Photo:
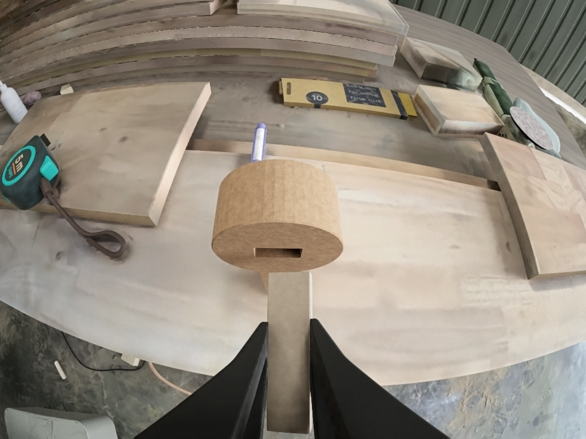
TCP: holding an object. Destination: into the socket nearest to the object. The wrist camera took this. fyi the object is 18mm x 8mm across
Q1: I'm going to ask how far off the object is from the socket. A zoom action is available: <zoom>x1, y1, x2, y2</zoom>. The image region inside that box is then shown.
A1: <zoom>140, 209, 370, 439</zoom>
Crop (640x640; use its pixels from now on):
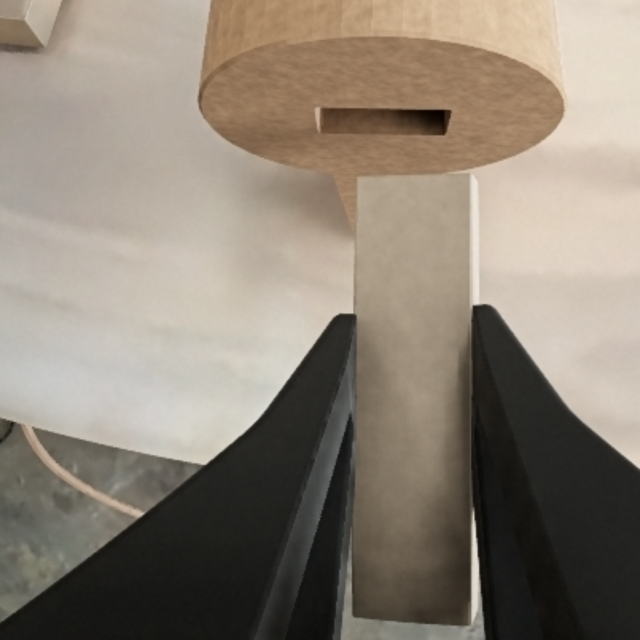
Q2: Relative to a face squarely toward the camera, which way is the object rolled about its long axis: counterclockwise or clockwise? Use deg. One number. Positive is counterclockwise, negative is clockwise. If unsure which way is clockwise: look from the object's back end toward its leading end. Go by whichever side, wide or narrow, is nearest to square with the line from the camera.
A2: 10.9
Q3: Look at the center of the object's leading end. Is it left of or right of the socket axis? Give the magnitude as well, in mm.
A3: right, 6 mm
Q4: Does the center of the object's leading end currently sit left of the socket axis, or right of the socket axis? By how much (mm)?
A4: right, 6 mm
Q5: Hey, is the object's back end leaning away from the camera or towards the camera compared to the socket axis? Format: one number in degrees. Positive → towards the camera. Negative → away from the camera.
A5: -7.3
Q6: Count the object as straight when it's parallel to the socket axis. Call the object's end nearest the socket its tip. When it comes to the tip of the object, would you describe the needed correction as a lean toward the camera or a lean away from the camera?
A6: Away
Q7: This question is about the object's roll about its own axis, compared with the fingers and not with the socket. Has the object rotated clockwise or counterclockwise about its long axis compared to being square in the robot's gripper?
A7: counterclockwise
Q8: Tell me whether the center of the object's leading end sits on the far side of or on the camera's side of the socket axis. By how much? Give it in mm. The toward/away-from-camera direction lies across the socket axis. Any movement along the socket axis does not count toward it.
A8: far side, 2 mm
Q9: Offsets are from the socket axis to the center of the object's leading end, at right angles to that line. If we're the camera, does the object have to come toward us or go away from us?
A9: toward us
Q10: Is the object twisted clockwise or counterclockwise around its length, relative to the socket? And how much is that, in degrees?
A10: counterclockwise, 14.2°
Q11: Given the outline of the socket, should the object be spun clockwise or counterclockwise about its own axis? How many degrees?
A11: clockwise, 14.2°
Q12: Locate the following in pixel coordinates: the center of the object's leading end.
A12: (418, 178)
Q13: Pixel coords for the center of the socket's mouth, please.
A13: (382, 122)
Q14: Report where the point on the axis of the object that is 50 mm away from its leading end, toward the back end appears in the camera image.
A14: (416, 497)
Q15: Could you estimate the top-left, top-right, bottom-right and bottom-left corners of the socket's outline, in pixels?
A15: (314, 107), (452, 109), (445, 135), (318, 133)
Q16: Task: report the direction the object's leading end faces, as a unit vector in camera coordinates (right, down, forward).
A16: [0.00, -0.93, 0.37]
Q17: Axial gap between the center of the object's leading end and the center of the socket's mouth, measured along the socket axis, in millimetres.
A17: 9 mm
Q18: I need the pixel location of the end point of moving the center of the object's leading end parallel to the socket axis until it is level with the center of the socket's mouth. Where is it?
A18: (417, 126)
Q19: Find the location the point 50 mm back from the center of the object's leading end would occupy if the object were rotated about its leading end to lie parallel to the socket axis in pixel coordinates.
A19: (422, 505)
